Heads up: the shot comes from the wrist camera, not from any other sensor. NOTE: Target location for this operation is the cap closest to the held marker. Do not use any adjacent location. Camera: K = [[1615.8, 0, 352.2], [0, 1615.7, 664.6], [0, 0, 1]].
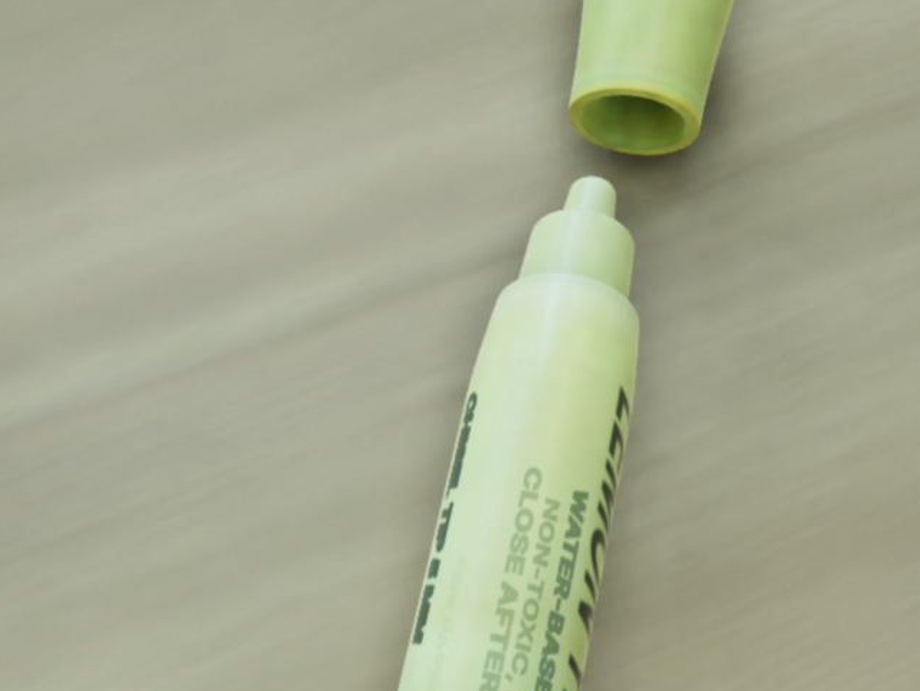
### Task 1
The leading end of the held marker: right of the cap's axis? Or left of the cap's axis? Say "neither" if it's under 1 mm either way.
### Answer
Left
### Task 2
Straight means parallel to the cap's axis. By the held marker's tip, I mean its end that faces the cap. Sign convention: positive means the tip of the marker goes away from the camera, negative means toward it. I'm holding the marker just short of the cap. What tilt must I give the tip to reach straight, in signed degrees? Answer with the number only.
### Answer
-13.2
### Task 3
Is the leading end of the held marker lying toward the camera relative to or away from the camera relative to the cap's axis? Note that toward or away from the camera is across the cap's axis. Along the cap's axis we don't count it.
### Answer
Toward
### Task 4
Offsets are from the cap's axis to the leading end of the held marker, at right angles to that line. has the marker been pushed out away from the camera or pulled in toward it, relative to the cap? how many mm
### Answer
pulled in toward the camera, 7 mm
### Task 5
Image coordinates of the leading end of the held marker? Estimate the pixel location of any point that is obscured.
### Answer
[596, 177]
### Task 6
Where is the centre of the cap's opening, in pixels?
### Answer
[632, 123]
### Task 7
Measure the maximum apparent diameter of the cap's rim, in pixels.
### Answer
108 px
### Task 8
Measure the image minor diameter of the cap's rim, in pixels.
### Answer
53 px
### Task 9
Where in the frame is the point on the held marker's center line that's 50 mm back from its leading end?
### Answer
[515, 564]
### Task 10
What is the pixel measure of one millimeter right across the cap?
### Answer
8.4
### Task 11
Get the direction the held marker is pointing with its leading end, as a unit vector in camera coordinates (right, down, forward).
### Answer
[0.22, -0.91, 0.36]
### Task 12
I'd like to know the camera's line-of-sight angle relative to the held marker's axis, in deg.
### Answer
51.1 degrees
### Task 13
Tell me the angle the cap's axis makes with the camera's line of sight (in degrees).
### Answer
62.4 degrees
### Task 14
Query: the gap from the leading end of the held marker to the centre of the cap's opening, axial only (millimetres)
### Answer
11 mm
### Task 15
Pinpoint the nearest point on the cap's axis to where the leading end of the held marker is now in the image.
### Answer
[616, 206]
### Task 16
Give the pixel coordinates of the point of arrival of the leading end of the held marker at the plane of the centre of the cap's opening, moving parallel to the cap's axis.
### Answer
[613, 91]
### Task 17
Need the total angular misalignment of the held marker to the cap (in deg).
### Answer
13.2 degrees
